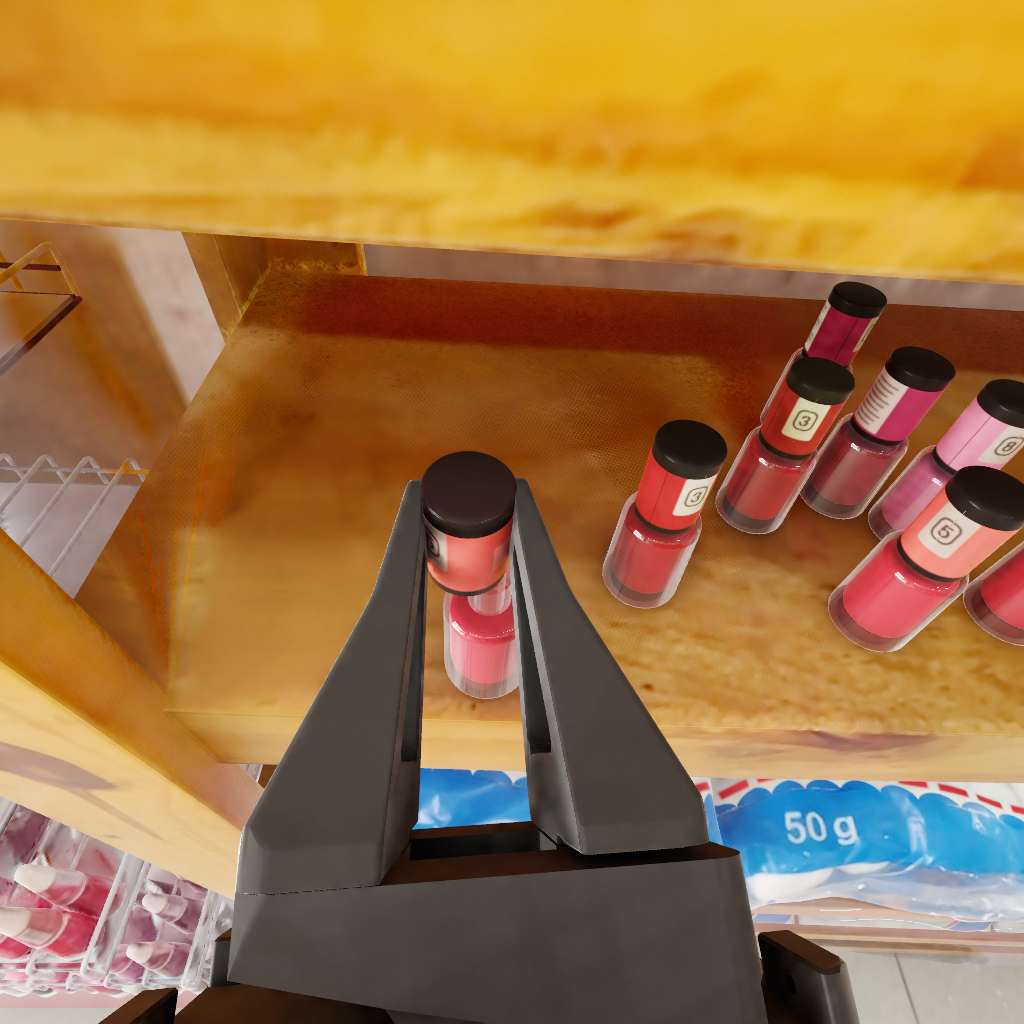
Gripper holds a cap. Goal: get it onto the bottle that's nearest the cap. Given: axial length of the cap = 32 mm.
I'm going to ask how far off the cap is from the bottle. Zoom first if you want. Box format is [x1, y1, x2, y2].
[380, 430, 620, 670]
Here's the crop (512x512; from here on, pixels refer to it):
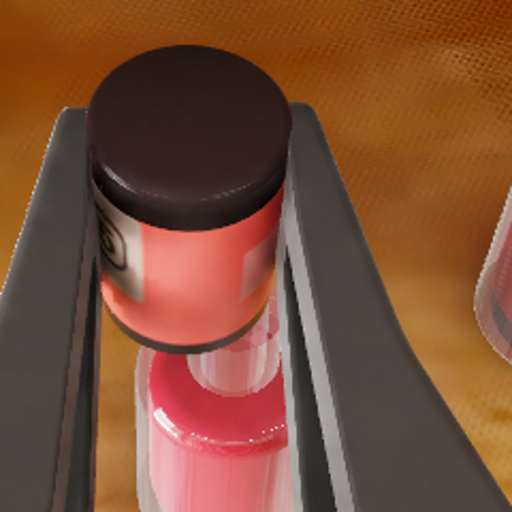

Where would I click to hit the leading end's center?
(185, 279)

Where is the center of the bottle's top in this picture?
(235, 309)

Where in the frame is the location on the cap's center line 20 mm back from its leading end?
(188, 183)

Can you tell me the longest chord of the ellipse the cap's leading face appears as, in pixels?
172 px

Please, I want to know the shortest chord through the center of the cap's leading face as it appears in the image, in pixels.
145 px

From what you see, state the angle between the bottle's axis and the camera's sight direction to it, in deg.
35°

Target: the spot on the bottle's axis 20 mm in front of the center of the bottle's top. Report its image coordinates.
(239, 215)

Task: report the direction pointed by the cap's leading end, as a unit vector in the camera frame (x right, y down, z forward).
[-0.08, 0.61, 0.79]

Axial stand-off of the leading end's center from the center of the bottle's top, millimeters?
9.7 mm

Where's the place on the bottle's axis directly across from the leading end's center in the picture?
(237, 266)

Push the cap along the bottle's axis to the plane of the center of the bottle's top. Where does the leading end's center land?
(186, 322)

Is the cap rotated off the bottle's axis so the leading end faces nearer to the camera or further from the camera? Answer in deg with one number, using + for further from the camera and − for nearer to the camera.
4

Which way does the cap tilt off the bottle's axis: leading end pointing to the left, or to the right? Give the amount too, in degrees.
left, 1°

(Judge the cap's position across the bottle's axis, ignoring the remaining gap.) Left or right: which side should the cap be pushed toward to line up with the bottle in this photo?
right

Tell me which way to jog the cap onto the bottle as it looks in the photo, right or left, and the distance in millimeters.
Right, 6.5 millimeters

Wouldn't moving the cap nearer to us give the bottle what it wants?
No
